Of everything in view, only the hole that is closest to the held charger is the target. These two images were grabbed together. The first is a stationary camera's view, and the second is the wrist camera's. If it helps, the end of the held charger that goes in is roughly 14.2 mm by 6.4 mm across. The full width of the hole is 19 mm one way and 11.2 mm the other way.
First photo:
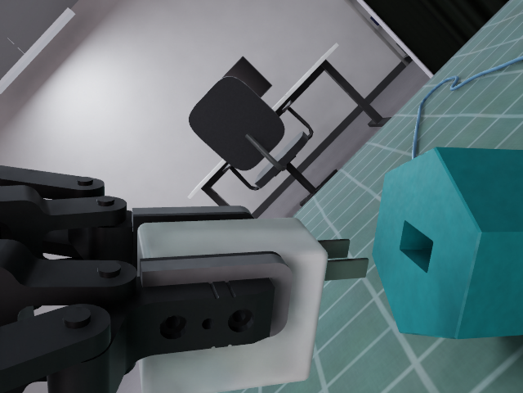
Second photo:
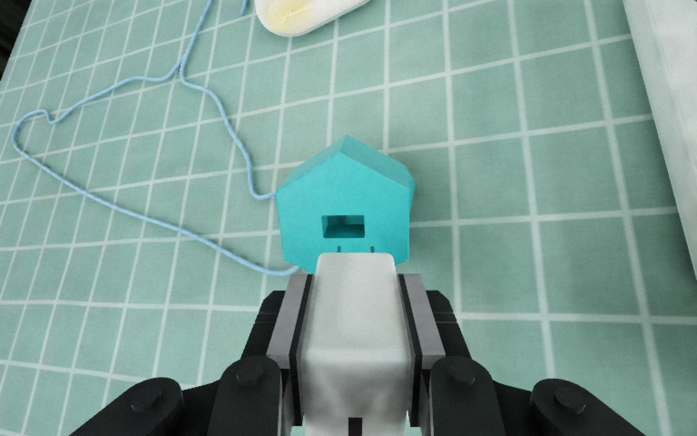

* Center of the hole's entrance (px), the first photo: (415, 245)
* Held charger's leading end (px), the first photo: (357, 257)
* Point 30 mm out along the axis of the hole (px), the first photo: (330, 247)
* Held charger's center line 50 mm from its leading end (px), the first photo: (197, 267)
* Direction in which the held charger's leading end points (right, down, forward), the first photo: [0.95, -0.02, 0.30]
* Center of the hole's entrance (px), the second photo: (343, 226)
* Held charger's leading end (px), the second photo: (355, 252)
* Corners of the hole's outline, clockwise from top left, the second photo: (321, 215), (364, 214), (365, 238), (323, 238)
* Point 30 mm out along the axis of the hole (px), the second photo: (335, 259)
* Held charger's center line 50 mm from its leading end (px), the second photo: (355, 341)
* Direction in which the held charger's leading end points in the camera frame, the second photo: [0.02, -0.39, 0.92]
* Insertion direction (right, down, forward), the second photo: [0.09, -0.39, 0.92]
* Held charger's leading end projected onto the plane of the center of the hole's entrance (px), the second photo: (359, 227)
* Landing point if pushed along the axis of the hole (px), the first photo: (426, 256)
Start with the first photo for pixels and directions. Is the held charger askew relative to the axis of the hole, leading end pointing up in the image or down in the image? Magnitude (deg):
Up, 2.1 degrees
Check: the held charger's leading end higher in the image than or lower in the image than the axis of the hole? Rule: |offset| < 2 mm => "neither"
Lower
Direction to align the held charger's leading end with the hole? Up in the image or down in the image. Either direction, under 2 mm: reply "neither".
Up
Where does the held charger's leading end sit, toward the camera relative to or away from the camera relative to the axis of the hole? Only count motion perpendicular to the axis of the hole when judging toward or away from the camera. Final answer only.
Toward
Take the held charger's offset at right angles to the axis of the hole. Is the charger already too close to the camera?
Yes
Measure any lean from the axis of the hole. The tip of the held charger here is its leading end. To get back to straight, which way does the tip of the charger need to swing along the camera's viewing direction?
Toward the camera
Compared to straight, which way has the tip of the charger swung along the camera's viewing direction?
Away from the camera
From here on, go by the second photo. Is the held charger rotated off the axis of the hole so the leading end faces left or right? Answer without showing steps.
Left
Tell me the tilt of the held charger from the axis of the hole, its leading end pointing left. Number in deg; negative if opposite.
+3.9
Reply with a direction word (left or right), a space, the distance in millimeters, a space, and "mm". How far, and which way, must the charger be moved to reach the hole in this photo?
left 7.1 mm
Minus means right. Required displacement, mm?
7.1 mm
